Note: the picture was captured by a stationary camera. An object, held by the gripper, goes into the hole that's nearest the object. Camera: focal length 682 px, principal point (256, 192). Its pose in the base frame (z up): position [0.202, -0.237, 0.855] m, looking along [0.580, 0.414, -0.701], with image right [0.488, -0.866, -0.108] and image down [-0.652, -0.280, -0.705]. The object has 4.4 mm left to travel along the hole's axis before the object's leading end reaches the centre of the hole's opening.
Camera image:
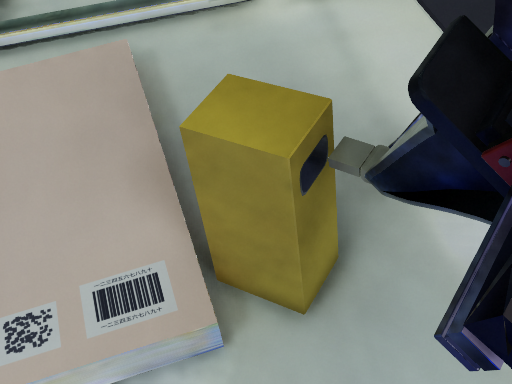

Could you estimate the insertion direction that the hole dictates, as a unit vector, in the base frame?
[0.00, 1.00, 0.00]

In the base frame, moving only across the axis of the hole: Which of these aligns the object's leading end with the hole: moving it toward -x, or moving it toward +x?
-x

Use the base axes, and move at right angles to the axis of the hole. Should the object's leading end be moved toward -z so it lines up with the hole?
yes

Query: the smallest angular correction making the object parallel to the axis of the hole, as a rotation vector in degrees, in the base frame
[0, 0, 4]

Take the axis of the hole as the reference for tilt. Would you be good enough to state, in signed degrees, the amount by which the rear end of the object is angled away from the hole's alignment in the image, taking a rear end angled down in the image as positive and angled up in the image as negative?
+3°

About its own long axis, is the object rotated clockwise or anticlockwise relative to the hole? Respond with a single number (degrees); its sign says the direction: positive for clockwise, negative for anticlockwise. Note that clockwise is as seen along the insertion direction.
-4

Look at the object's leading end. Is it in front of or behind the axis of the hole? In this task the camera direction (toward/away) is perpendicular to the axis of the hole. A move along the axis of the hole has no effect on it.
behind

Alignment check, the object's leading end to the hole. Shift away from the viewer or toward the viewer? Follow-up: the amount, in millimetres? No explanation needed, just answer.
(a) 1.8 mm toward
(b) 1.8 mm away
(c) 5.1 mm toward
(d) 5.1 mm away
c
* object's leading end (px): (336, 151)
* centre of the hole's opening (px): (314, 165)
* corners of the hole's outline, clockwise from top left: (326, 133), (327, 160), (302, 197), (300, 169)
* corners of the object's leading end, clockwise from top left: (344, 135), (344, 144), (328, 167), (327, 157)
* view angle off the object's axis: 68°
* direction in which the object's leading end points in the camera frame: [-0.83, -0.32, 0.46]
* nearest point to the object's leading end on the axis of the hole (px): (326, 168)
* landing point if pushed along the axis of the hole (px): (324, 147)
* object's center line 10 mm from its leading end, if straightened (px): (363, 158)
